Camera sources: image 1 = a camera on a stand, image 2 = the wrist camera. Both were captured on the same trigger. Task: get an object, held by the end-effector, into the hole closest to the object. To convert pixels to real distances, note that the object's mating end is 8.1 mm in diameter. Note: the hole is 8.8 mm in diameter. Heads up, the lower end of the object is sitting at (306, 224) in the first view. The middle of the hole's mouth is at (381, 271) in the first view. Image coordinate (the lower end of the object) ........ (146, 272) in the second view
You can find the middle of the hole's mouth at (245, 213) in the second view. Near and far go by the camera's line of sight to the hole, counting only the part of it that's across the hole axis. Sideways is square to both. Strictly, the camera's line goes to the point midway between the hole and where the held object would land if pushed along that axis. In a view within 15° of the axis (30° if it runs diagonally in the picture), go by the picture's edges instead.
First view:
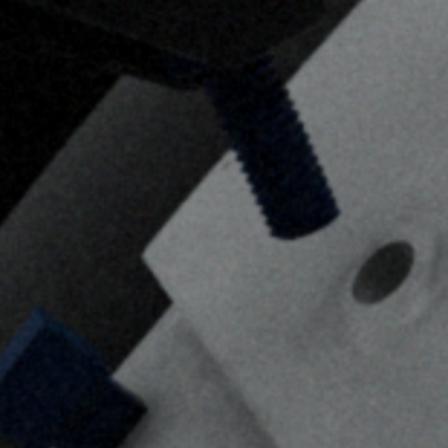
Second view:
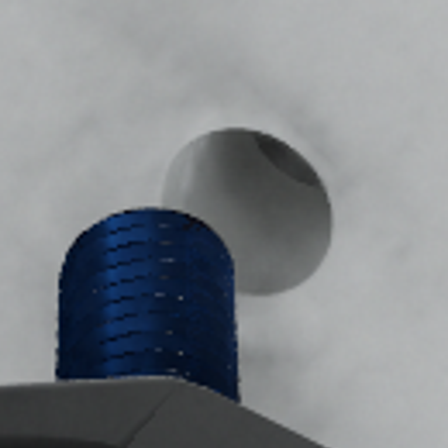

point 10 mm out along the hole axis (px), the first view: (325, 217)
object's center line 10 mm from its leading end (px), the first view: (269, 141)
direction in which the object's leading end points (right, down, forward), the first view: [0.42, 0.83, 0.37]
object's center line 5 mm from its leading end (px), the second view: (147, 340)
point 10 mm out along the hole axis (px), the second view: (178, 297)
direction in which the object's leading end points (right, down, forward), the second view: [-0.05, -0.50, 0.86]
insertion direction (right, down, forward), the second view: [0.29, -0.30, 0.91]
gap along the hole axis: 11.1 mm
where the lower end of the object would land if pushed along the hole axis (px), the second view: (222, 181)
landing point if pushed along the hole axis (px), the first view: (369, 283)

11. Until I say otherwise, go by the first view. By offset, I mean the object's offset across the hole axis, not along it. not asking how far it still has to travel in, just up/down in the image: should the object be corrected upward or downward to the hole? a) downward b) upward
b

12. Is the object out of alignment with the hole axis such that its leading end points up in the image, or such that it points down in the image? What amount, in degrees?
22° down

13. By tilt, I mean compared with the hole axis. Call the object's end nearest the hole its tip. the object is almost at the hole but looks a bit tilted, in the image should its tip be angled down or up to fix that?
its tip should be angled up.

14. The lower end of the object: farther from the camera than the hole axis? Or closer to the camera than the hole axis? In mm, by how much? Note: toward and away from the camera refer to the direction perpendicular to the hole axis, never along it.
0.2 mm farther

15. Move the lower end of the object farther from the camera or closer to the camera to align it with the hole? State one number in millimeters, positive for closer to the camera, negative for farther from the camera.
0.2

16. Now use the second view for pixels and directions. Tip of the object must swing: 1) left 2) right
2

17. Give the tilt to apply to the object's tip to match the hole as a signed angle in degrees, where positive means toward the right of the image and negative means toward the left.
+23°

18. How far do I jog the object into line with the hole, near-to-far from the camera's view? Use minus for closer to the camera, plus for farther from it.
+0.6 mm
